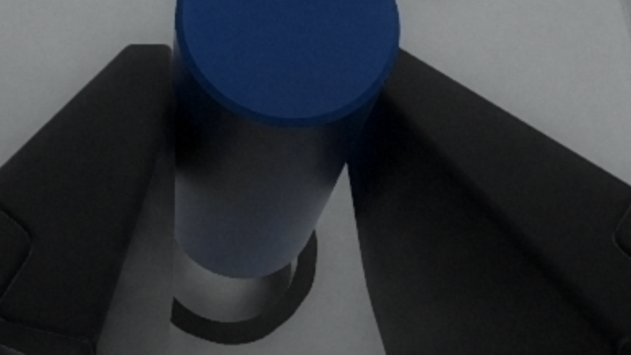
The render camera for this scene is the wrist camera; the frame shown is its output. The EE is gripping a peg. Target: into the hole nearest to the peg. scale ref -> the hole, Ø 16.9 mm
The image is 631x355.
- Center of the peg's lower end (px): [240, 201]
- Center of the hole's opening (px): [226, 247]
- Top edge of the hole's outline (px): [224, 177]
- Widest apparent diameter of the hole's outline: 147 px
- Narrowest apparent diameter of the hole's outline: 139 px
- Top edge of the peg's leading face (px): [237, 128]
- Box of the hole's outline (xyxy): [155, 178, 297, 322]
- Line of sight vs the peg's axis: 16 degrees
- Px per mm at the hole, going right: 8.3
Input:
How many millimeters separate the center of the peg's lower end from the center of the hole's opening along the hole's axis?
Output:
Hard to tell when looking along the axis: roughly 6 to 23 mm. A side view would settle it.
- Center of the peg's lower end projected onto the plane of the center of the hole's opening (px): [230, 245]
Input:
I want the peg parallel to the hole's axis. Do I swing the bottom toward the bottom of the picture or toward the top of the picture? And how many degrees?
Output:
0 degrees
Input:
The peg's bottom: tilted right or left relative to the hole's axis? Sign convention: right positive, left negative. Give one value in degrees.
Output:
0
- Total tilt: 0 degrees
